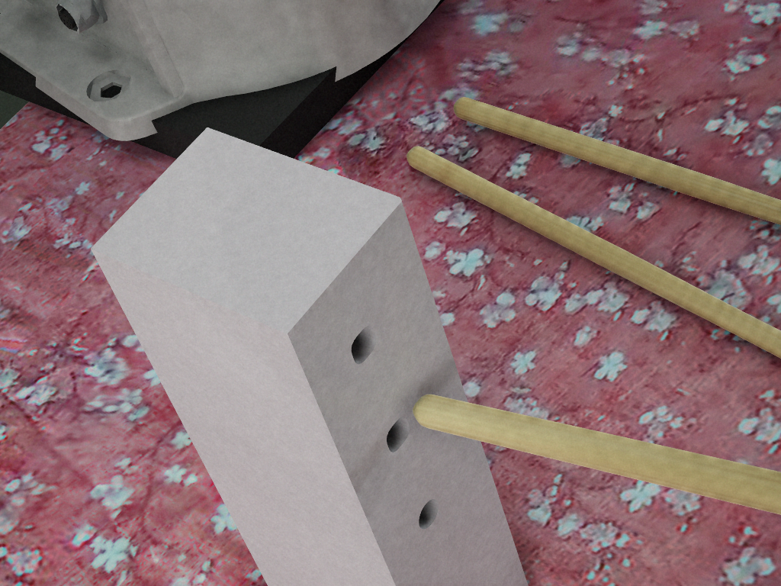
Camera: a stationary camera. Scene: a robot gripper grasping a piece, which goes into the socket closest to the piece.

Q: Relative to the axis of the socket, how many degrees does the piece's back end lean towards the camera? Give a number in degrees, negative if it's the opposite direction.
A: 14
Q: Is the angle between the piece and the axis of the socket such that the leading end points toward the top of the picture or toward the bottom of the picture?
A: down
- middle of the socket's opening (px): (398, 434)
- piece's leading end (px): (419, 408)
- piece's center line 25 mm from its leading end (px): (500, 427)
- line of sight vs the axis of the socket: 59°
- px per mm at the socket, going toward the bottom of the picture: 4.4
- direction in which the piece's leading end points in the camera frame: [-0.69, -0.12, 0.71]
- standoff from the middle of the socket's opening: 3.2 mm
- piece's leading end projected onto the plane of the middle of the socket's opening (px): (408, 404)
